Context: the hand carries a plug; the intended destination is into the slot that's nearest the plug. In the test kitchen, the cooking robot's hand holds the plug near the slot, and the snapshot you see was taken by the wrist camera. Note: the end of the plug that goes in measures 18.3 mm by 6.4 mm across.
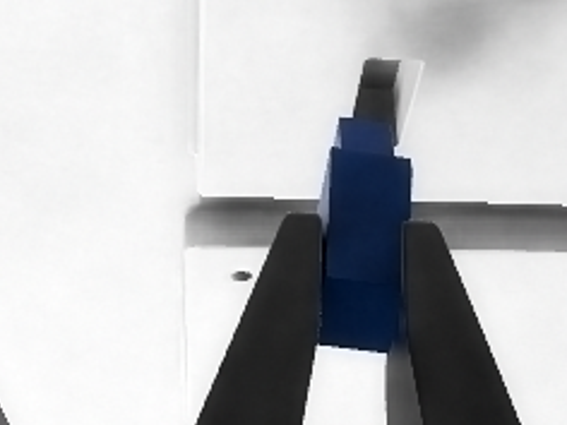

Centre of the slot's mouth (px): (383, 105)
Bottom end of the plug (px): (351, 181)
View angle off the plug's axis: 33°
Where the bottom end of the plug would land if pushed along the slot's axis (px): (345, 100)
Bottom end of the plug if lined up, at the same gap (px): (390, 186)

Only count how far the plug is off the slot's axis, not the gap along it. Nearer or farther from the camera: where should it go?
farther

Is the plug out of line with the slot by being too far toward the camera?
Yes

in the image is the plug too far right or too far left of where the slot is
too far left

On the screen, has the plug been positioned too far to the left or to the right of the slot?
It has been positioned too far to the left.

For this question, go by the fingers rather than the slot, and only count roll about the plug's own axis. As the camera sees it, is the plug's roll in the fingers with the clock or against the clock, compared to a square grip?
with the clock

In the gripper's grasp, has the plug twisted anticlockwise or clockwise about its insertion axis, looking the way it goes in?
Clockwise

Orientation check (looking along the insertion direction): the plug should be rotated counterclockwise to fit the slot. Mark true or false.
True

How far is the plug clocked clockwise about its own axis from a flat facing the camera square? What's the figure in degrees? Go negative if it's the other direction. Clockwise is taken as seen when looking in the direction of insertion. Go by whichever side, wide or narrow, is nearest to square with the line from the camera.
13

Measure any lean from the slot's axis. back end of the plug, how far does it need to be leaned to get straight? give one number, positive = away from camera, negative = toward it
+25°
